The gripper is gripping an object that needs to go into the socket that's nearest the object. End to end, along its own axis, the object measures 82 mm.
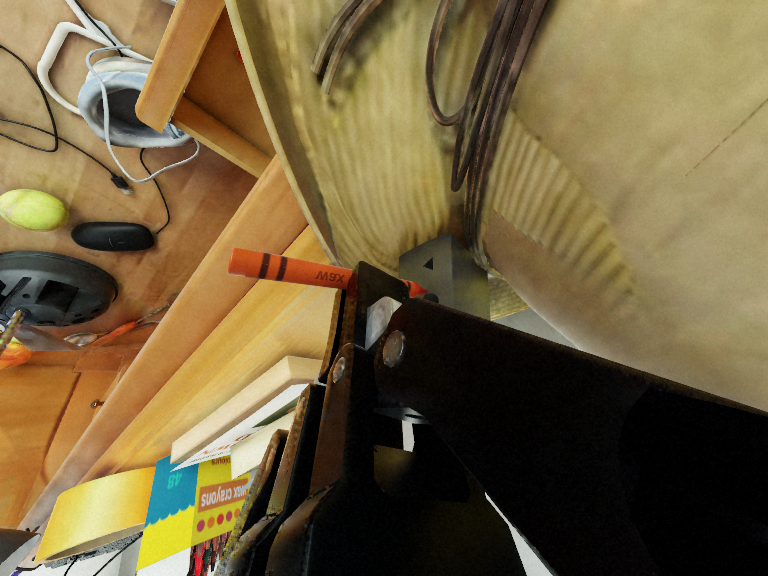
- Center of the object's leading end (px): (425,292)
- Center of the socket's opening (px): (429,301)
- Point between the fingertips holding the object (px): (371,287)
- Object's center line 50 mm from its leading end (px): (336,277)
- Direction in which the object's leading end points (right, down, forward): [0.74, 0.11, 0.67]
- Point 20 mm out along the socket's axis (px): (400,295)
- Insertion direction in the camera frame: [0.75, 0.17, 0.64]
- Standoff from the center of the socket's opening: 1 mm
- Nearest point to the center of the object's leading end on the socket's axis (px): (428,301)
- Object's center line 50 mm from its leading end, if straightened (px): (335,269)
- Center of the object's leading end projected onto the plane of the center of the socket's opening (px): (427,292)
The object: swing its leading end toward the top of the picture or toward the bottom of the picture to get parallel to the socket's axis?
Down
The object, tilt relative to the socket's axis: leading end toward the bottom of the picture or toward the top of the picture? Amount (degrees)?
Up, 3 deg
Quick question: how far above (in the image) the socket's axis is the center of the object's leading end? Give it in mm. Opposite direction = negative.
+4
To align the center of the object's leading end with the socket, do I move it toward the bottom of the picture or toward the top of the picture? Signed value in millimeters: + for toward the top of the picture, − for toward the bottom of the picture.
-4
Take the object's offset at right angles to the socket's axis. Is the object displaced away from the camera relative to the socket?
Yes
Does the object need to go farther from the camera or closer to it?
Closer to the camera, by 3 mm.
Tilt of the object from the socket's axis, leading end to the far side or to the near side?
Far side
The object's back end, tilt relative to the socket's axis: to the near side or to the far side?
Near side
